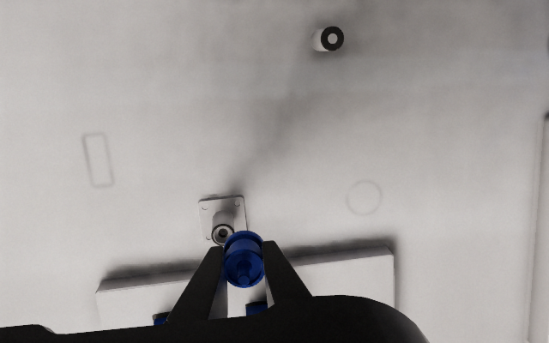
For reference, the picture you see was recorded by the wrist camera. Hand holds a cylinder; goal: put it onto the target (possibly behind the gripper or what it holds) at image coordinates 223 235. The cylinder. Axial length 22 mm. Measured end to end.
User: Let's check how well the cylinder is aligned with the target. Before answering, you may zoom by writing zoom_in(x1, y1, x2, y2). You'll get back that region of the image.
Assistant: zoom_in(190, 200, 310, 320)
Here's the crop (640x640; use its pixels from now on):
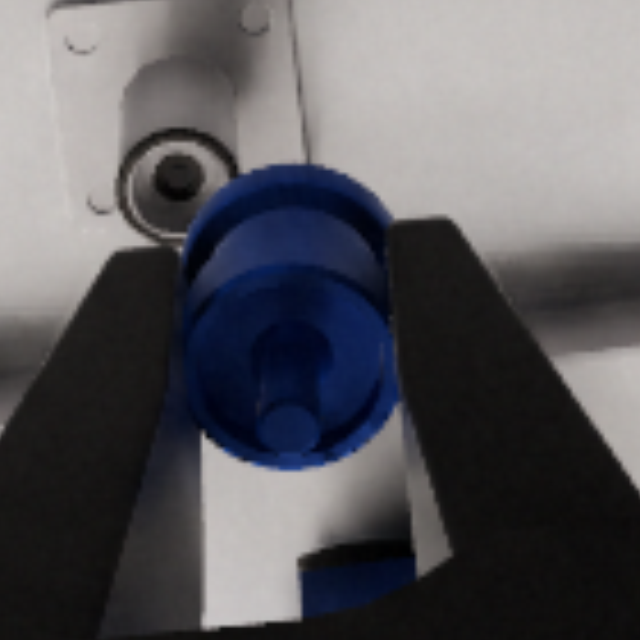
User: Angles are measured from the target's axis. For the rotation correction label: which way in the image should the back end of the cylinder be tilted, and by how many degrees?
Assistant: Right, 3°
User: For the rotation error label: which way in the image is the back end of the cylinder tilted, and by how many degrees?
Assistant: Left, 3°
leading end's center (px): (293,265)
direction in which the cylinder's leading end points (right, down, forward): [-0.05, -0.25, 0.97]
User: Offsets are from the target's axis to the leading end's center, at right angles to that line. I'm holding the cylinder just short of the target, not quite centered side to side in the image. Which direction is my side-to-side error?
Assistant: Rightward.
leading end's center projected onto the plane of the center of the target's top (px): (289,224)
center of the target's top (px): (178,190)
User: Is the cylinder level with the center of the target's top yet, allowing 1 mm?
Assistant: no
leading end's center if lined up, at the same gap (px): (178,229)
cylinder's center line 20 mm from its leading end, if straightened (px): (309,411)
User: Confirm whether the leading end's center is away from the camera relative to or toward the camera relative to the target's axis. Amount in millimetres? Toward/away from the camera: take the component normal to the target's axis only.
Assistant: away, 3 mm
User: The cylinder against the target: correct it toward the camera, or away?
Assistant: toward the camera
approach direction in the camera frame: [-0.11, -0.25, 0.96]
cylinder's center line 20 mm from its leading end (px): (289,412)
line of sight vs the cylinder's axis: 24°
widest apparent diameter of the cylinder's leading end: 226 px
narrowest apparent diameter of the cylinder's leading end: 207 px
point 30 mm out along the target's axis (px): (178,401)
